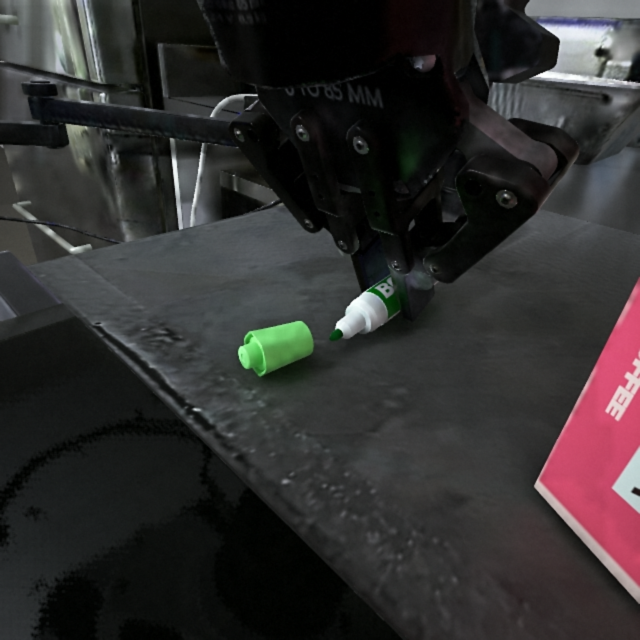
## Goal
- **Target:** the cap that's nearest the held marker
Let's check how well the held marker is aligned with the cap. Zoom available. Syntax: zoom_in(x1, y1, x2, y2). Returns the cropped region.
zoom_in(250, 270, 390, 410)
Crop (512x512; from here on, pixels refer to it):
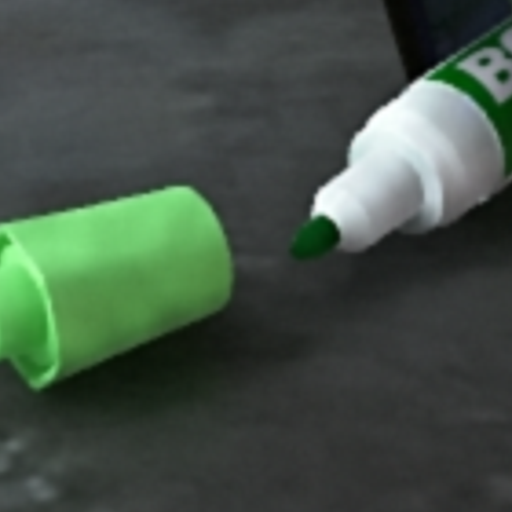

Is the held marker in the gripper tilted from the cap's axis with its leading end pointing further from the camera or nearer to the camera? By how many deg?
5 degrees nearer

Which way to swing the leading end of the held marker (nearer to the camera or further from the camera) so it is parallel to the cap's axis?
Further

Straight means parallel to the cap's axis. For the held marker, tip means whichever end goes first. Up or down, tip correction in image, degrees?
Up 14°

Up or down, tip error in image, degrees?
Down 14°
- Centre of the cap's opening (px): x=195, y=249
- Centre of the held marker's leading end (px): x=294, y=254
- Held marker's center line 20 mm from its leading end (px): x=399, y=178
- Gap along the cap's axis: 12.3 mm
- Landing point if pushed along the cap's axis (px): x=208, y=283
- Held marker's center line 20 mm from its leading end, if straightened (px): x=422, y=209
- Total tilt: 14 degrees
